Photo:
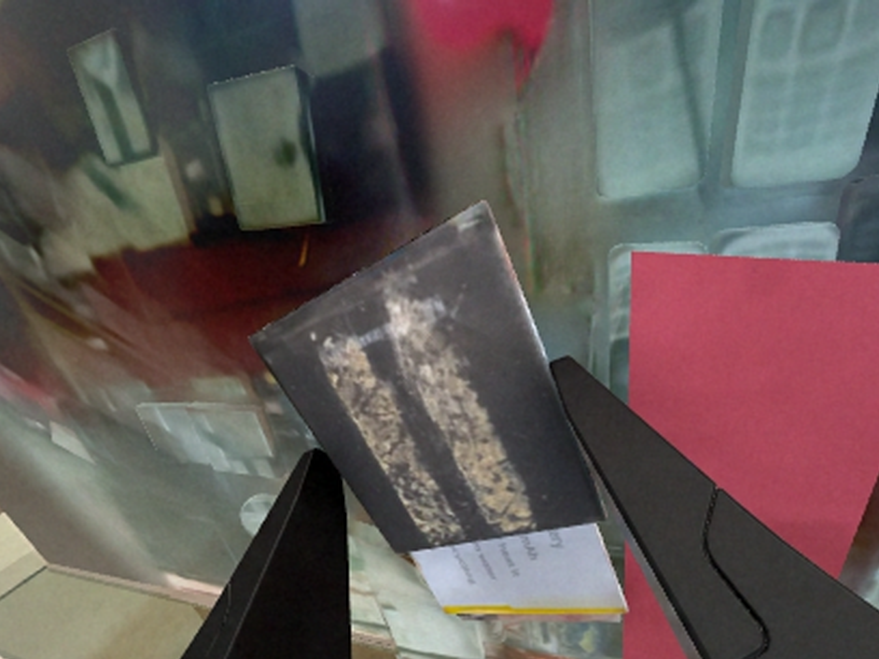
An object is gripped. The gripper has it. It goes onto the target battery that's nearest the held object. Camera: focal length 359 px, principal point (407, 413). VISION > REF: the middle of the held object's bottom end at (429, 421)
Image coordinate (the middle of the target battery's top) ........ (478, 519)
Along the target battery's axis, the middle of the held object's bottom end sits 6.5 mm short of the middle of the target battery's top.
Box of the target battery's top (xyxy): [332, 359, 632, 616]
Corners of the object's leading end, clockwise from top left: (255, 333), (485, 194), (605, 509), (399, 545)
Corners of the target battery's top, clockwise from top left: (332, 428), (535, 359), (632, 615), (444, 616)
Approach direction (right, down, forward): [0.33, -0.45, 0.83]
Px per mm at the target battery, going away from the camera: 2.5
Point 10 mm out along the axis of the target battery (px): (472, 545)
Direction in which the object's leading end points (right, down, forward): [0.25, -0.48, 0.84]
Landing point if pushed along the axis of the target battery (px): (436, 409)

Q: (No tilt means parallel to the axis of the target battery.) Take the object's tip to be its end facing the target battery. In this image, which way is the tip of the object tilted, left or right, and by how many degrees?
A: Left, 5 degrees

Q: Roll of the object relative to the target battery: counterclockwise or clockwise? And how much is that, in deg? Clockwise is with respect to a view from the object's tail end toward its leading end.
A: 0 deg

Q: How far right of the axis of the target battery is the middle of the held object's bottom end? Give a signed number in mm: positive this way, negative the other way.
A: -20.9

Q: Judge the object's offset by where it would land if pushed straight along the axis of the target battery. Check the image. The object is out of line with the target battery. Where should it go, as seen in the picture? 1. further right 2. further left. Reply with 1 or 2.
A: 1

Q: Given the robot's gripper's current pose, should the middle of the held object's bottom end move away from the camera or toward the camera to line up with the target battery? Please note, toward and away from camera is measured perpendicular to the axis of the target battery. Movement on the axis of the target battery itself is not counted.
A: Away

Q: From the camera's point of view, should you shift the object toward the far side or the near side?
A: The far side
